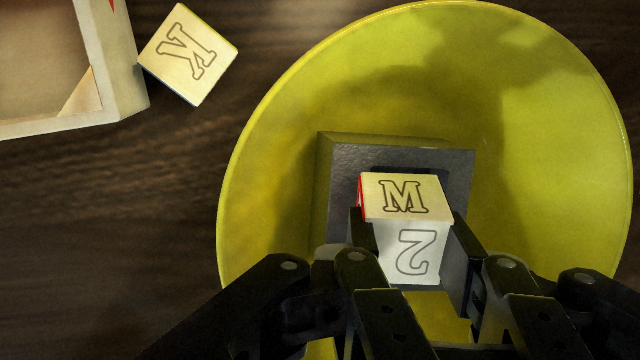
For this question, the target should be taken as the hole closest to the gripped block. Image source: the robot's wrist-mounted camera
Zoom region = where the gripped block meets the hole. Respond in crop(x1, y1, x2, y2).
crop(270, 80, 520, 330)
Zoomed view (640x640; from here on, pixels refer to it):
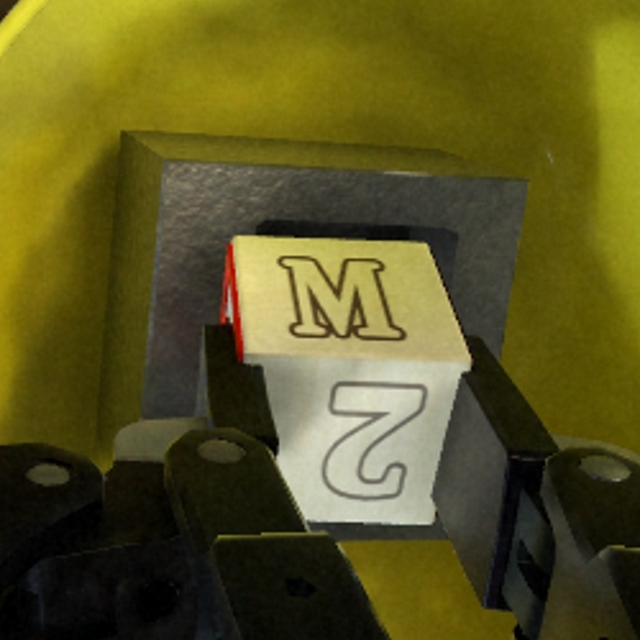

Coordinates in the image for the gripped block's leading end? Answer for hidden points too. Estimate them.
(317, 317)

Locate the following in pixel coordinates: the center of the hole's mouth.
(346, 323)

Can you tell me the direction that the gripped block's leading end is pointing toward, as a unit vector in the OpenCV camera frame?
[0.02, -0.51, 0.86]

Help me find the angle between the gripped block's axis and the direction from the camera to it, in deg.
35°

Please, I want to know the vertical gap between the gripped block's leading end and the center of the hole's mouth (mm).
13 mm

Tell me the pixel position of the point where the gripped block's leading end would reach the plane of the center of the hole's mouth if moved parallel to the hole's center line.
(291, 296)

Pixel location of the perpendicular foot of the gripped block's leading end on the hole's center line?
(376, 346)

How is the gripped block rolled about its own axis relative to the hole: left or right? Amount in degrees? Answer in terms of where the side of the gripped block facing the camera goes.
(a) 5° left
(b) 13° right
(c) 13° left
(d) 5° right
a

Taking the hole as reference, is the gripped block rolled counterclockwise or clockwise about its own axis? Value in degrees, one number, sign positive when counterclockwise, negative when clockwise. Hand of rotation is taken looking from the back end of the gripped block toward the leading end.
5

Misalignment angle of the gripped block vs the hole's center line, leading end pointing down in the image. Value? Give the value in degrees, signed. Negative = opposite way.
-17

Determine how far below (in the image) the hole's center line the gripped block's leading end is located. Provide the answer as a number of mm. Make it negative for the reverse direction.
-6

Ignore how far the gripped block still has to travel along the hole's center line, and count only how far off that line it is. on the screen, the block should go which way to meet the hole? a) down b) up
a

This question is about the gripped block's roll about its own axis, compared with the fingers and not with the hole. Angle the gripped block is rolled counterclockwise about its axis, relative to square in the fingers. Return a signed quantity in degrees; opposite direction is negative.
1

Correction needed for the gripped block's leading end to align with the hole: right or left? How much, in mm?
Right, 10 mm

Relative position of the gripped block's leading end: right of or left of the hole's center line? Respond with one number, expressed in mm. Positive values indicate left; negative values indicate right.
10
